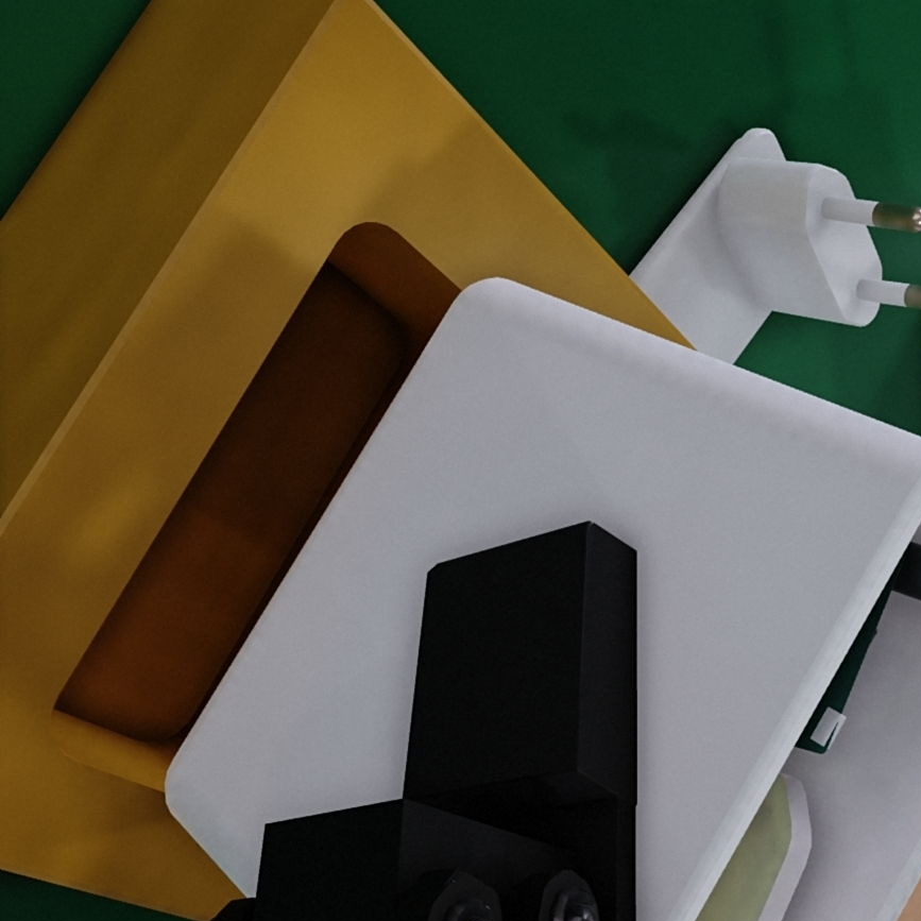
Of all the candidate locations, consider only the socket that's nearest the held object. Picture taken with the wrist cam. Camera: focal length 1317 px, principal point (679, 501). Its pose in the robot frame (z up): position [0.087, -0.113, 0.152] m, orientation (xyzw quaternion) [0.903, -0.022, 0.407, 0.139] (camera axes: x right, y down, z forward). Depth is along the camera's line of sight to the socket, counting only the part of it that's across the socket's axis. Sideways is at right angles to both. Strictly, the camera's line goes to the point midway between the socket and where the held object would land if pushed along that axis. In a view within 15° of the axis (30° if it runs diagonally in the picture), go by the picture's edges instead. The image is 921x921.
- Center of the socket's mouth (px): (321, 530)
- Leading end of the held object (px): (417, 578)
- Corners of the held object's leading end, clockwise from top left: (474, 255), (644, 394), (367, 861), (137, 804)
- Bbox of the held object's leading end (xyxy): [137, 255, 644, 861]
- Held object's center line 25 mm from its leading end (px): (574, 683)
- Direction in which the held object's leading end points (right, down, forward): [-0.69, -0.34, 0.64]
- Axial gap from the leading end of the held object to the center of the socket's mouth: 16.8 mm
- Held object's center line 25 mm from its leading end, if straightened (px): (589, 653)
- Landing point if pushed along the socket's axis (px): (323, 536)
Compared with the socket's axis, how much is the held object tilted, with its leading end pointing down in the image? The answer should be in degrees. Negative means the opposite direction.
-7
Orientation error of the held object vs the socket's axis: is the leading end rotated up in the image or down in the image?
Up
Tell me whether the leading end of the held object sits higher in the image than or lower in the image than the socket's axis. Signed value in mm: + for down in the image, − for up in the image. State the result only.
+0.6
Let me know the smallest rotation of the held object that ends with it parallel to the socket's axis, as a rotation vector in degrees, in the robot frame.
[-6, 3, 0]
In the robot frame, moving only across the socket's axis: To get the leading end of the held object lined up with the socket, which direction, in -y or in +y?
+y
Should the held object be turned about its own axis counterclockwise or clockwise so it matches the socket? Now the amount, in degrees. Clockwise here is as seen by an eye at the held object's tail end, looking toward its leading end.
4° clockwise
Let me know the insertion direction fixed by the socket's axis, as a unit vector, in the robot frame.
[0.00, 0.00, -1.00]
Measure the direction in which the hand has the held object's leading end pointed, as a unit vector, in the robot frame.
[0.06, 0.10, -0.99]
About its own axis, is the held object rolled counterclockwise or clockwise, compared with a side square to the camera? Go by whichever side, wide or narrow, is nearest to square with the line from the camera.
Counterclockwise
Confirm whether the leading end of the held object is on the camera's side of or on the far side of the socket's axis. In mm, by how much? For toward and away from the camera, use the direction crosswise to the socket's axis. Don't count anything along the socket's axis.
0.5 mm to the far side
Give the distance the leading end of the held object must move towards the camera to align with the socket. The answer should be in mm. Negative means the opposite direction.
+0.5
